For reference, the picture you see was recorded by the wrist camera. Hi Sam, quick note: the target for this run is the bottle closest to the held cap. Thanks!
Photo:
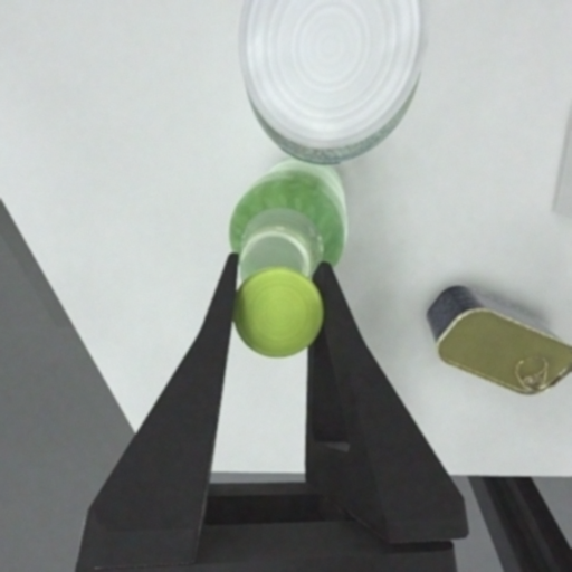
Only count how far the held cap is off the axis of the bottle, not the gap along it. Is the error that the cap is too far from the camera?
Yes
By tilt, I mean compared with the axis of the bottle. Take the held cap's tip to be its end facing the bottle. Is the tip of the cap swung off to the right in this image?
No.
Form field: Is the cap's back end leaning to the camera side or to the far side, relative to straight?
The back end leans 31° to the camera side.
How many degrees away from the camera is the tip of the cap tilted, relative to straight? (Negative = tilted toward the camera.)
31°
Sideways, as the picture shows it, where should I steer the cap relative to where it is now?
Further left
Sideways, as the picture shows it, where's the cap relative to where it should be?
Too far right
